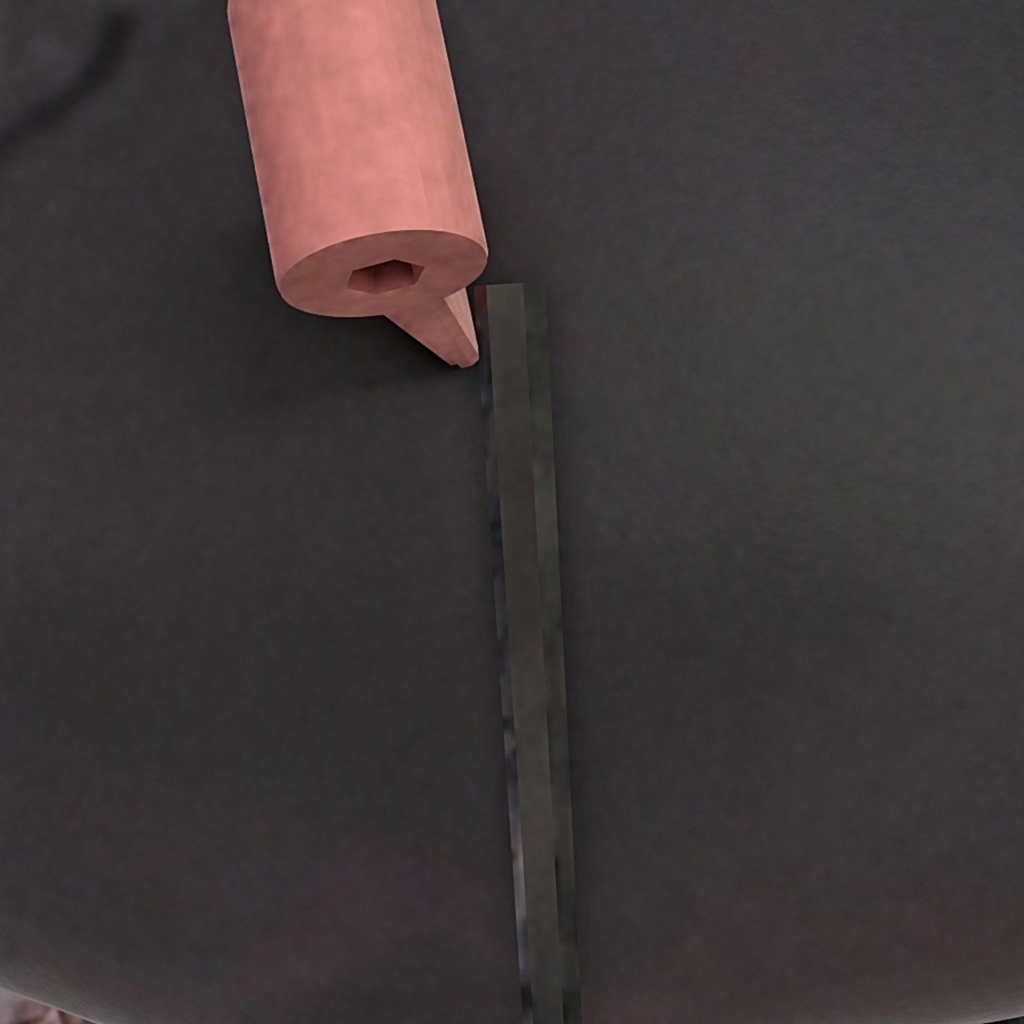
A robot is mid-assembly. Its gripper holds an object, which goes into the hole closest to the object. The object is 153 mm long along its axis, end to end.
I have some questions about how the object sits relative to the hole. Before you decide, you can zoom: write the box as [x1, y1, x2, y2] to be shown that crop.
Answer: [270, 80, 810, 620]
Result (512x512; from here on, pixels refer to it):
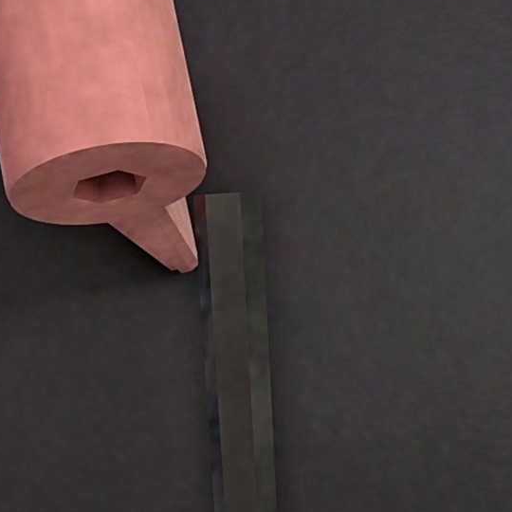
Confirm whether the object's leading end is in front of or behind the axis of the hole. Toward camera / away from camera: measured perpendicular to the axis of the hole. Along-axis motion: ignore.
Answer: in front
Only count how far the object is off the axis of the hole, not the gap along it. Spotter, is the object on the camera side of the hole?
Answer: Yes
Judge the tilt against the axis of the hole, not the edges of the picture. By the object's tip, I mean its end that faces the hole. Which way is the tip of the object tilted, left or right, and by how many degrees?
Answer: Right, 8 degrees
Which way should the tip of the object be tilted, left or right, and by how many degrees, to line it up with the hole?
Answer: Left, 8 degrees
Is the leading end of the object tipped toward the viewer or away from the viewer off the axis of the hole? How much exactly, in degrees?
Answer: toward, 20 degrees
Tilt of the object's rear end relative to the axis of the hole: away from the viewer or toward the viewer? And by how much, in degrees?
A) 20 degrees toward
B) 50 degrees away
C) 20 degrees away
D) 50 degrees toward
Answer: C
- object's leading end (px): (226, 193)
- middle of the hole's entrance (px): (109, 187)
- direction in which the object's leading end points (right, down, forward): [-0.06, -0.97, -0.23]
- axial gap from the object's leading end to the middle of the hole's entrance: 3.2 mm
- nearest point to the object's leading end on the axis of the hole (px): (116, 224)
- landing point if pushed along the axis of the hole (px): (218, 155)
